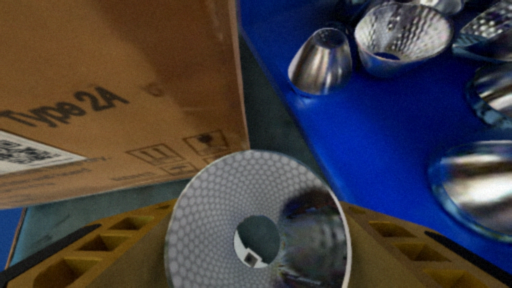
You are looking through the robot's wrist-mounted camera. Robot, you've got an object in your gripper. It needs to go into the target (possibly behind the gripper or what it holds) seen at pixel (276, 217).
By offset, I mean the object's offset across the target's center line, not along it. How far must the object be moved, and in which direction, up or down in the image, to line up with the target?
15 mm up
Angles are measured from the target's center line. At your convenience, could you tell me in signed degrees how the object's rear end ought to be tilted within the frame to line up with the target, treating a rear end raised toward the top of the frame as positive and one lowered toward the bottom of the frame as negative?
-10°
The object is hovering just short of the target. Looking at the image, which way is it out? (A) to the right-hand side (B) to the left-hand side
B
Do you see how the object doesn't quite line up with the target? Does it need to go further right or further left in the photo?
It needs to go further right.
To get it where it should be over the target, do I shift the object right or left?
right
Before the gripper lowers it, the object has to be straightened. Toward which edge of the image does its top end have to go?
Left
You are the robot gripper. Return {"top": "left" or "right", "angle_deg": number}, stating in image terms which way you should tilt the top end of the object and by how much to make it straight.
{"top": "left", "angle_deg": 4}
